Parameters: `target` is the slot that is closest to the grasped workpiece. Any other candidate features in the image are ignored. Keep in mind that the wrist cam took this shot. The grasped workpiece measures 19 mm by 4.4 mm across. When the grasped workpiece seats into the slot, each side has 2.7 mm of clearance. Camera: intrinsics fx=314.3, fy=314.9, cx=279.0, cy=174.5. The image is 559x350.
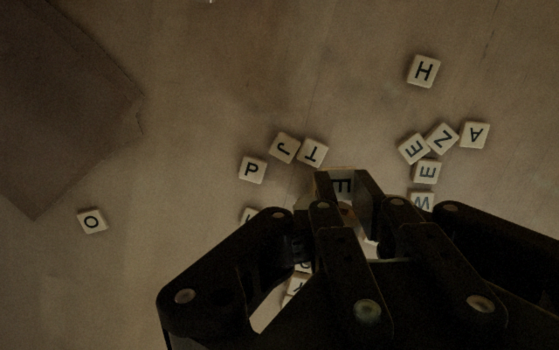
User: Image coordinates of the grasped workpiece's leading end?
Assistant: (338, 200)
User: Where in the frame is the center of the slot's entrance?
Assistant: (330, 208)
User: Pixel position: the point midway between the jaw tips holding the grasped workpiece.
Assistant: (338, 186)
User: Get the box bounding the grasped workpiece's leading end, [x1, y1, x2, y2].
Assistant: [321, 198, 355, 202]
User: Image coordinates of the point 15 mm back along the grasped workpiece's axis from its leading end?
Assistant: (339, 174)
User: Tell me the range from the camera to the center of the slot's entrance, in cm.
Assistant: 19.1 cm
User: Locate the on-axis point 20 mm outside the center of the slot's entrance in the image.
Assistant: (340, 178)
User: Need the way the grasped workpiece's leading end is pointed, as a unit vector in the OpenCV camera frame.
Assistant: [0.04, 0.93, 0.36]
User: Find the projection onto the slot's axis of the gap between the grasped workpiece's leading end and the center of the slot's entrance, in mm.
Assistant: 10.6 mm
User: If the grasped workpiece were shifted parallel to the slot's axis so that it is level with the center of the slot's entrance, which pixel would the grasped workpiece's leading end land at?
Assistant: (332, 216)
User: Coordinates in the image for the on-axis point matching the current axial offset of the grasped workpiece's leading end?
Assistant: (335, 192)
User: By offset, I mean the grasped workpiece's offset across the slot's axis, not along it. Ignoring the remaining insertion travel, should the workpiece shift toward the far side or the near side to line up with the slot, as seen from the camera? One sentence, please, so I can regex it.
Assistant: It should shift toward the far side.
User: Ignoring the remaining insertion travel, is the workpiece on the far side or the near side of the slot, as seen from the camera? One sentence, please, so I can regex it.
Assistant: It is on the near side.
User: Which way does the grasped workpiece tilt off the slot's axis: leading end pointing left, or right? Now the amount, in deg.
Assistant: right, 14.9°
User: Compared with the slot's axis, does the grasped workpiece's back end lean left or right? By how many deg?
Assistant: left, 14.9°
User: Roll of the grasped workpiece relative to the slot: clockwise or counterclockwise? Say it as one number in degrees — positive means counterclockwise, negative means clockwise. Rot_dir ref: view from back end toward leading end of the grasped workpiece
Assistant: -0.4
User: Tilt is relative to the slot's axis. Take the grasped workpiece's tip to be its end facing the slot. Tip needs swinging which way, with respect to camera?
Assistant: Toward the camera.
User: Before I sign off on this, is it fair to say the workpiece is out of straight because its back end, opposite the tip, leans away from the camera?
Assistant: No
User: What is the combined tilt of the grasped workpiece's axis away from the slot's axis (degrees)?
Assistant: 16.3°
